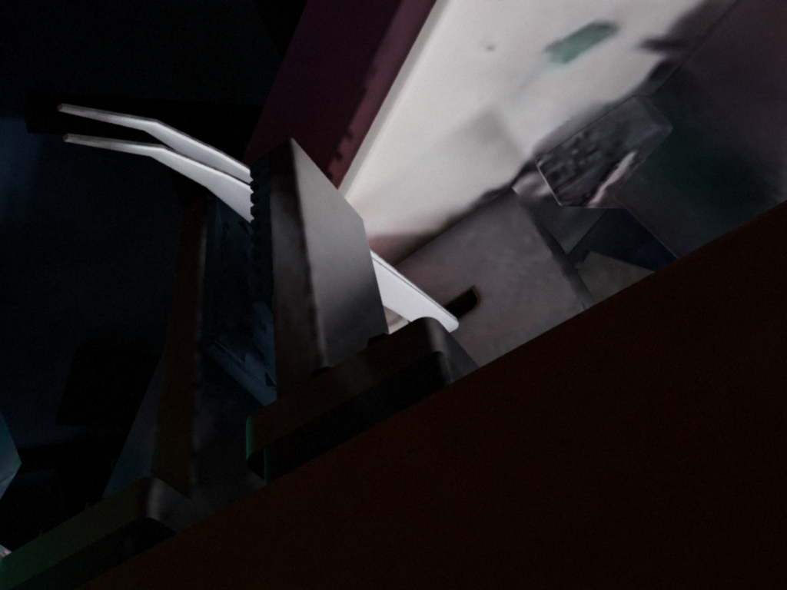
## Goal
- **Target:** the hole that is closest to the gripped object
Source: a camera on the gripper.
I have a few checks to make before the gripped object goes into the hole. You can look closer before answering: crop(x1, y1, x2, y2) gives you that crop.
crop(410, 260, 600, 450)
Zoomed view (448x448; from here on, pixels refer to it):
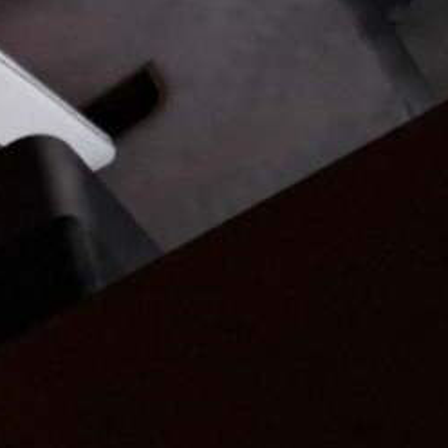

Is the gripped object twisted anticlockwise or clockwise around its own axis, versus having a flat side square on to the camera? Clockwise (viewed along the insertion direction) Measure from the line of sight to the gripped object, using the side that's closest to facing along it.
clockwise

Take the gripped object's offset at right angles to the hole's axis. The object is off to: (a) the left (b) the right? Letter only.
b

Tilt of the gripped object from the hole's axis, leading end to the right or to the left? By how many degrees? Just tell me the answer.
1 degree left

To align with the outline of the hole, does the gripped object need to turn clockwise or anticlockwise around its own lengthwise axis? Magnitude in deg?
6 degrees anticlockwise

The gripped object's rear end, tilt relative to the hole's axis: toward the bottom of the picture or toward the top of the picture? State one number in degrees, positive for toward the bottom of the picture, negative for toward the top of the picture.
1

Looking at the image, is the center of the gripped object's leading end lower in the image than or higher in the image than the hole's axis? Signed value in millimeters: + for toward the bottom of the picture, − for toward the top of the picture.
10.7

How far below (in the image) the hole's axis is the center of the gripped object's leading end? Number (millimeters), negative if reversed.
10.7
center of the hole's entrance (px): (116, 111)
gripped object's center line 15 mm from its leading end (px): (38, 130)
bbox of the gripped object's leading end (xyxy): [60, 142, 119, 183]
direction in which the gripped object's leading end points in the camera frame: [0.44, 0.28, 0.85]
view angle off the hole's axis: 29 degrees
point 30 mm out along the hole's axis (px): (12, 34)
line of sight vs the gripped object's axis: 27 degrees
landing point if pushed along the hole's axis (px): (132, 192)
